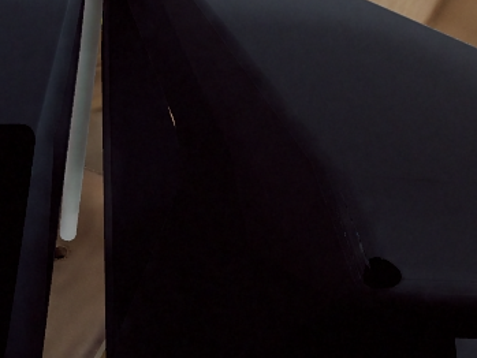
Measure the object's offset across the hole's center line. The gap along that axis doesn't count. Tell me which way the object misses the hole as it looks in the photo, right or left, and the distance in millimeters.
Right, 3.1 millimeters
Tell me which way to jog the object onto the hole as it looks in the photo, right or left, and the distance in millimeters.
Left, 3.1 millimeters
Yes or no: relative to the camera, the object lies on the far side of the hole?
Yes
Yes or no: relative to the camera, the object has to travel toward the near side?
Yes
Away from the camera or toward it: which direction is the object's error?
Away from the camera.
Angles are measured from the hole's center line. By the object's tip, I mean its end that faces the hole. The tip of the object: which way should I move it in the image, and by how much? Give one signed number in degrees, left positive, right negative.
-7°
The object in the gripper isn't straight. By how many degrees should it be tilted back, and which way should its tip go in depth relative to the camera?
12°, tip toward the camera
